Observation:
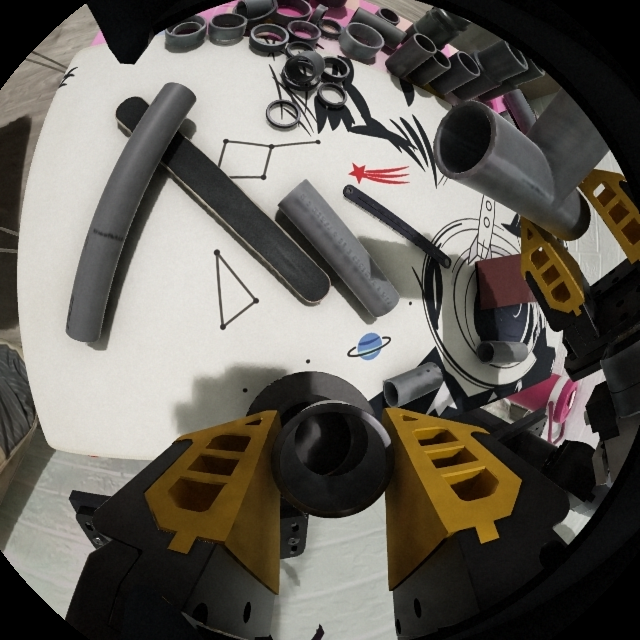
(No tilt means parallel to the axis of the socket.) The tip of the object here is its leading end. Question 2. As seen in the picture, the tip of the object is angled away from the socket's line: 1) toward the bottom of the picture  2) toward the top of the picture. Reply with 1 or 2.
2
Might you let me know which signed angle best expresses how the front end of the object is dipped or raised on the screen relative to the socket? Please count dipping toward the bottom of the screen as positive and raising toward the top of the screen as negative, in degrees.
-13°
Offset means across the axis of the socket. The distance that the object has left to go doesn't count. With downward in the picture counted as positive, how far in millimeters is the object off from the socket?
+3.1 mm
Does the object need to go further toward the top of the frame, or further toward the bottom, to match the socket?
Further toward the top
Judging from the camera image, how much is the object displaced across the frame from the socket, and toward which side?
9.2 mm toward the right
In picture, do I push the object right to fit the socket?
No
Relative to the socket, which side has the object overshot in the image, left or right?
Right
